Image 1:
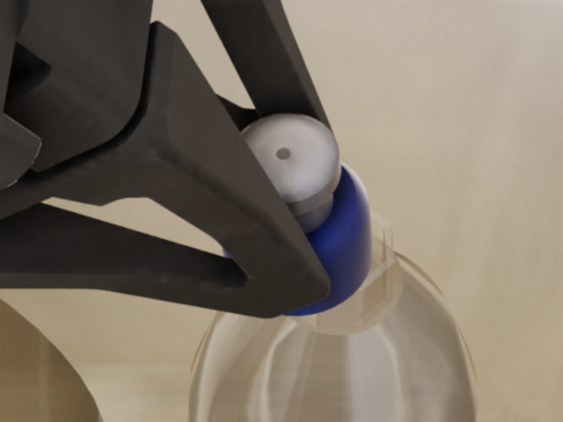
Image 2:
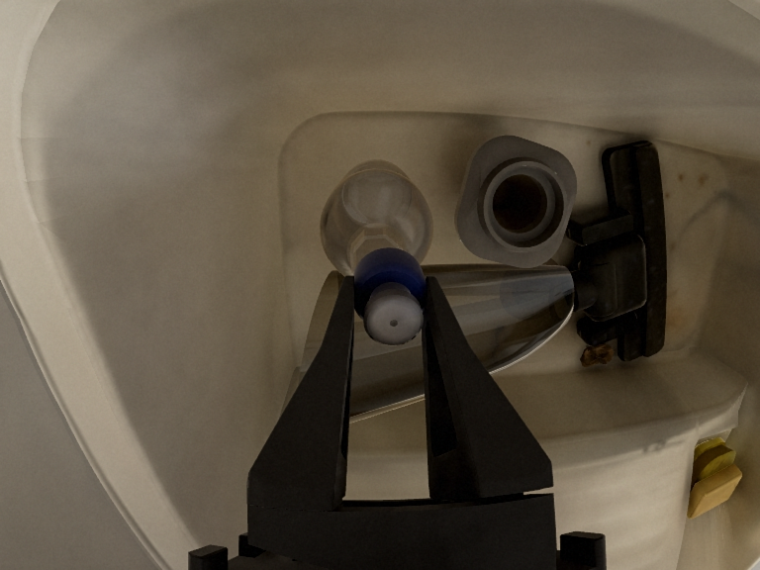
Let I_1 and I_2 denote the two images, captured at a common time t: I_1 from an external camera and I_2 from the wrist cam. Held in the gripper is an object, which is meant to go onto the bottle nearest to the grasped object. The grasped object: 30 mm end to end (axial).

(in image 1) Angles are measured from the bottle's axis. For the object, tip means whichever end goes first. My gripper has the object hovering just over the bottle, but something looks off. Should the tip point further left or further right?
Further left.
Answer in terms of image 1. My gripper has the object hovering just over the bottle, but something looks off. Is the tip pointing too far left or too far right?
Too far right.
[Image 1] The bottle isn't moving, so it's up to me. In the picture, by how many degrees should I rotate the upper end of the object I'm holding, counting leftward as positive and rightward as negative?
-5°
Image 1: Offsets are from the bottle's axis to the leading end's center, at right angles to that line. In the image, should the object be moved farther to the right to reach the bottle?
Yes
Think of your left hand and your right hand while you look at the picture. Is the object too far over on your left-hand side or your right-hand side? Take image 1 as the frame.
It's too far over on the left-hand side.
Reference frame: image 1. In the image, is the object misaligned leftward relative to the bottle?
Yes
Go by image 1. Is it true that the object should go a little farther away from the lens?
Yes
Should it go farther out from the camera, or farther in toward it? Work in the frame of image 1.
Farther out from the camera, 4.1 mm.
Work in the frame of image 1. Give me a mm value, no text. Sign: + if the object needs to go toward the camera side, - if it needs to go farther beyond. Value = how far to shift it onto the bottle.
-4.1
